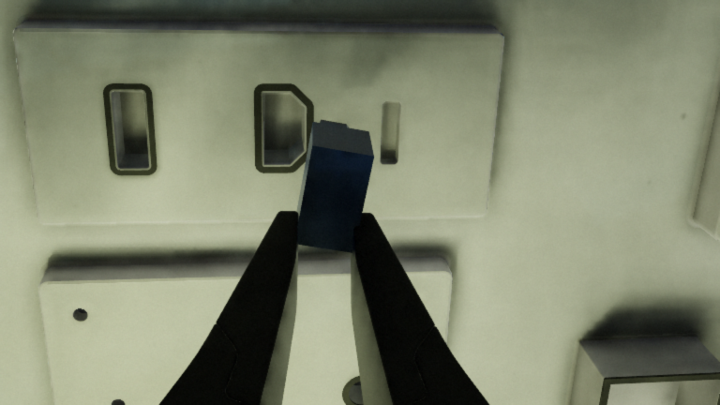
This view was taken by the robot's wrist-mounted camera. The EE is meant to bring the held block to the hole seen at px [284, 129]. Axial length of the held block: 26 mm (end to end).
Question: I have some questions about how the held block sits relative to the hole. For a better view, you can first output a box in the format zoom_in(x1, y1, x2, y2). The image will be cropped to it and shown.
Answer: zoom_in(230, 60, 450, 280)
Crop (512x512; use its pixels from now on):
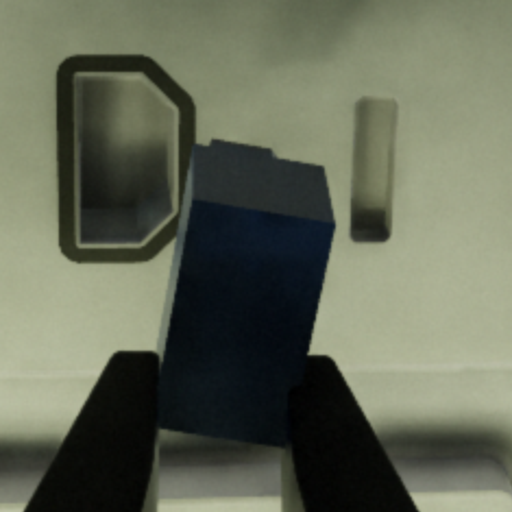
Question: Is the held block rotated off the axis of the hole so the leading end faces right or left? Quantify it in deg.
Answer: right, 4 degrees
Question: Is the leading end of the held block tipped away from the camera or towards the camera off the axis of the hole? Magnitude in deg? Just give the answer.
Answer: away, 1 degree
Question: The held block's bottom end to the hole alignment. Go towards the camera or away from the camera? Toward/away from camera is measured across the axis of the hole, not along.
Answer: towards
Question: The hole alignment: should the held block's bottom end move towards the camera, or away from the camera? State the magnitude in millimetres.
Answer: towards, 2.0 mm
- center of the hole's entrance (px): (126, 161)
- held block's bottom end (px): (236, 225)
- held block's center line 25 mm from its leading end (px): (241, 322)
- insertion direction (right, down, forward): [-0.12, -0.38, 0.92]
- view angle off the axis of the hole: 17 degrees
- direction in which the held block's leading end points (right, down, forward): [-0.05, -0.38, 0.92]
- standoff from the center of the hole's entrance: 20.7 mm
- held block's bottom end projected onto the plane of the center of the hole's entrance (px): (219, 162)
